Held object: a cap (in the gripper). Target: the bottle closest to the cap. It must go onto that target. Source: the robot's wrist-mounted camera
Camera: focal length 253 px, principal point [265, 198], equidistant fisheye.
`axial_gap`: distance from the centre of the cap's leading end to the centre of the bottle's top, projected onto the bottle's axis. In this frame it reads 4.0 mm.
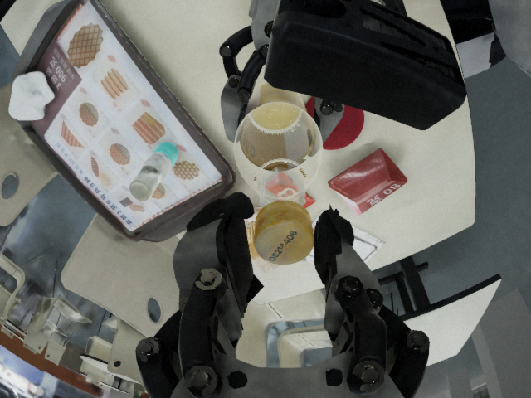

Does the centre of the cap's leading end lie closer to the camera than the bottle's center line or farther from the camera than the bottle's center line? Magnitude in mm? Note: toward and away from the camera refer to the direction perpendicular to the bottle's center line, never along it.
farther, 11.7 mm

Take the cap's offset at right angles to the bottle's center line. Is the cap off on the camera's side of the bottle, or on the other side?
the other side

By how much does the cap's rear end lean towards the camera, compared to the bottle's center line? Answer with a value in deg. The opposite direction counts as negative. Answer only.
3.4

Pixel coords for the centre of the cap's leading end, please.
[283, 223]

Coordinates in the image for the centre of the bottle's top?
[282, 200]

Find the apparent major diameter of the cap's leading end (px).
56 px

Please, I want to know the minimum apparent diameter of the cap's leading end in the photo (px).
43 px

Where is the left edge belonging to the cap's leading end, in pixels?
[255, 224]

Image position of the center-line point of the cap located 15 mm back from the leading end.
[284, 243]

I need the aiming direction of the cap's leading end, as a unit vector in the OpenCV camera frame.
[0.02, -0.56, 0.83]

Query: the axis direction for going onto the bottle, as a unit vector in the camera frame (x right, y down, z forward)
[0.02, -0.60, 0.80]

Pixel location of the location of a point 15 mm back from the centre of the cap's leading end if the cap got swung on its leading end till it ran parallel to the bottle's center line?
[284, 244]

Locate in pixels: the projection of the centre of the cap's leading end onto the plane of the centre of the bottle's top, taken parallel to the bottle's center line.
[282, 218]

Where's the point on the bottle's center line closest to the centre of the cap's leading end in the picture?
[282, 205]
